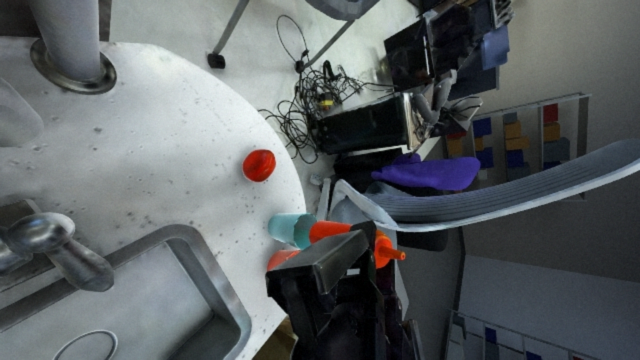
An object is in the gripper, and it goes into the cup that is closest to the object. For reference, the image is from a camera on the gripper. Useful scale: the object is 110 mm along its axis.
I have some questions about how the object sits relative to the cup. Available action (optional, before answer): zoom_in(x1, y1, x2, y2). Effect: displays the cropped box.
zoom_in(260, 160, 430, 330)
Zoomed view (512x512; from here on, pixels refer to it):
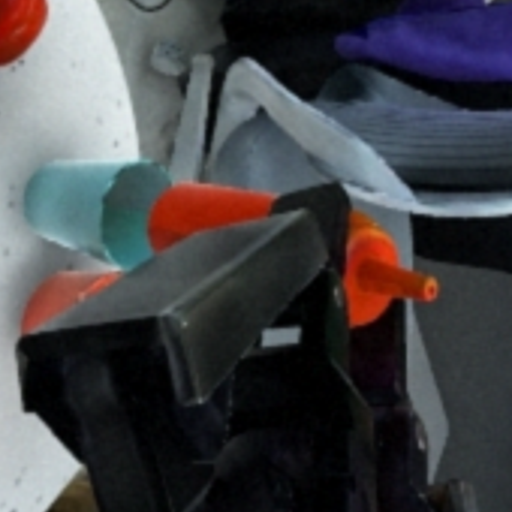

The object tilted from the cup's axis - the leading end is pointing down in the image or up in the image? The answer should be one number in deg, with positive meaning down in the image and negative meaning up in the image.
-7

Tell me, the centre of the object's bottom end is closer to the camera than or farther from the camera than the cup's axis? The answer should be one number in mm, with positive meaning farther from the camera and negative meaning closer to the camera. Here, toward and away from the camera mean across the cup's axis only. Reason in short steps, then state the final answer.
Leading end at x=183, y=223, cup at x=141, y=215
Gap along the axis ≈ 24.4 mm
Pushed straight in, it lands at x=142, y=216
Its miss has a component of 0.5 px farther from the camera
Scale that way ≈ 1.64 px/mm
Offset = 0.5 / 1.64 = 0.3 mm
Answer: +0.3

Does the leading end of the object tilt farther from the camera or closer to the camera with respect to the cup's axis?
farther

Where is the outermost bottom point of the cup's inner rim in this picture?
x=131, y=271

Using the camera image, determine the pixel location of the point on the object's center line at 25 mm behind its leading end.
x=218, y=238

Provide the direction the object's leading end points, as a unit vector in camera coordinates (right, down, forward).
[-0.51, 0.02, 0.86]

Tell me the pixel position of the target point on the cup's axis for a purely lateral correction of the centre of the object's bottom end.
x=183, y=223
